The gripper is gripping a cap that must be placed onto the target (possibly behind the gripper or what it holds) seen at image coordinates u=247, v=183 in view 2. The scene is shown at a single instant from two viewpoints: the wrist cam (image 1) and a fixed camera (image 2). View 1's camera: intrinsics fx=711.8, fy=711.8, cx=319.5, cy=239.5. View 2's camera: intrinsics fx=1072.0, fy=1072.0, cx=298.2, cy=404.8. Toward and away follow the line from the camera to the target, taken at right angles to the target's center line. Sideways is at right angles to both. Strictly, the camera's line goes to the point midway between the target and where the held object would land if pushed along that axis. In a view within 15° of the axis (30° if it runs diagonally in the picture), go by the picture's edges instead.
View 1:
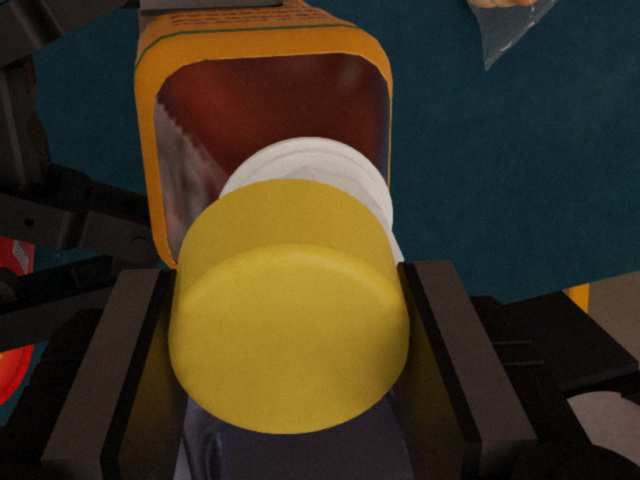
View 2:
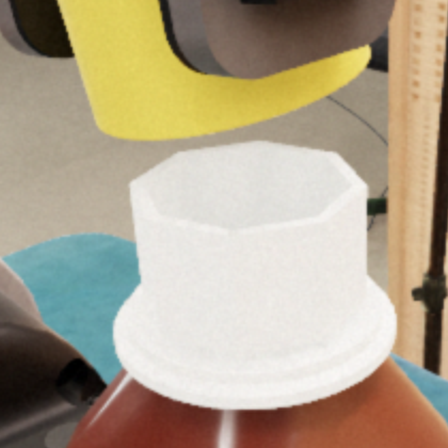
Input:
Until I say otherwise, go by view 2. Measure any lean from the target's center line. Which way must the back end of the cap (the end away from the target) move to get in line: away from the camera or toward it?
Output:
Toward it
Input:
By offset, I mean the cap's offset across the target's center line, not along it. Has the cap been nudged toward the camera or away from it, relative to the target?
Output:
Away from it
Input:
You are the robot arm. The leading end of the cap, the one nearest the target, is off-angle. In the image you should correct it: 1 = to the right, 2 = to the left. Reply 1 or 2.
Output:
2
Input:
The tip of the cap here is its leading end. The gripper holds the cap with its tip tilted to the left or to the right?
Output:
The tip is tilted to the right.
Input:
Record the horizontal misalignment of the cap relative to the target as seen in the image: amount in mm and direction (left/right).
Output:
1.0 mm left
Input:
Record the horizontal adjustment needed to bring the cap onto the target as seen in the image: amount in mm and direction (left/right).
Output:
1.0 mm right
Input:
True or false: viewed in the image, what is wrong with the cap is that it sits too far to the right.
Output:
False
